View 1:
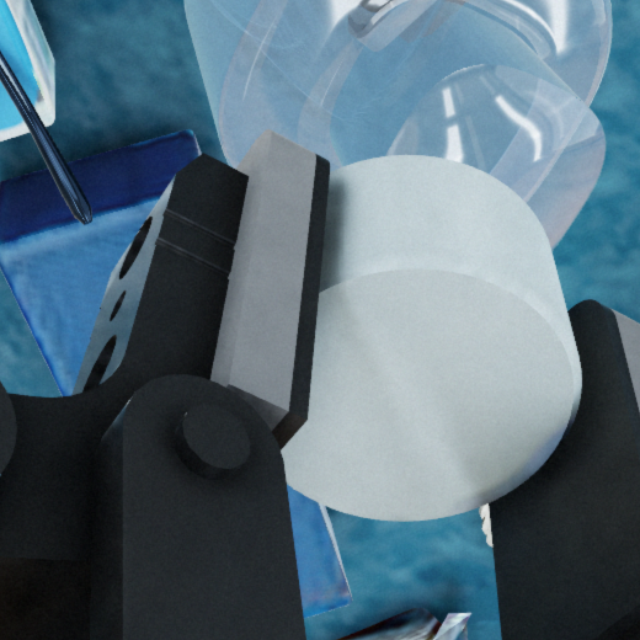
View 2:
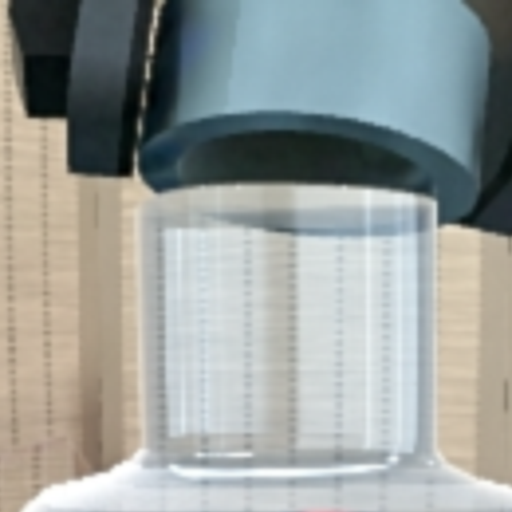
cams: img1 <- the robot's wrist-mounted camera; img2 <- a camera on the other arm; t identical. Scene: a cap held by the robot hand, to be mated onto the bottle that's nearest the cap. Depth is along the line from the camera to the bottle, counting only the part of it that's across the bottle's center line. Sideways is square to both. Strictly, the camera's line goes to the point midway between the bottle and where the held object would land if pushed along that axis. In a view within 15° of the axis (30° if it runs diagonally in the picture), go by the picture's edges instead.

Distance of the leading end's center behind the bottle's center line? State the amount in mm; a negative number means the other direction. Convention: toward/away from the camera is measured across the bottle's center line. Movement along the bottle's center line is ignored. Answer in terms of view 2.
14.6
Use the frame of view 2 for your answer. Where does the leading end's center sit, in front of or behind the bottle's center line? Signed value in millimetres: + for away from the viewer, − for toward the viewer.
14.6
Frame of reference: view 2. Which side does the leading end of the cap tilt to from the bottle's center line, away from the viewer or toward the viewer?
toward
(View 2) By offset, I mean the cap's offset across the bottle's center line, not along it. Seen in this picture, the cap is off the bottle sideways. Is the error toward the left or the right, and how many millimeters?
Toward the right, 2.2 mm
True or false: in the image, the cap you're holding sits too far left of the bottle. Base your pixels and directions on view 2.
False
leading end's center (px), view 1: (401, 289)
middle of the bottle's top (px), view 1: (488, 181)
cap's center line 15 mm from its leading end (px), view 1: (407, 381)
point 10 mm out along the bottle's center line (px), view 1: (519, 224)
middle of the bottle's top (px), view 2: (281, 207)
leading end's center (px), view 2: (305, 182)
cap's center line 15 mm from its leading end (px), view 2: (321, 56)
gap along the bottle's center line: 4.8 mm
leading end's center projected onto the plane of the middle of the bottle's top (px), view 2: (306, 227)
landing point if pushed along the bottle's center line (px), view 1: (390, 267)
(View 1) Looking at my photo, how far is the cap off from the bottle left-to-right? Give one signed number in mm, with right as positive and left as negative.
-14.4 mm
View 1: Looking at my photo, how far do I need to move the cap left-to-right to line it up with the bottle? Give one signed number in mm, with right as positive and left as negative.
+14.4 mm
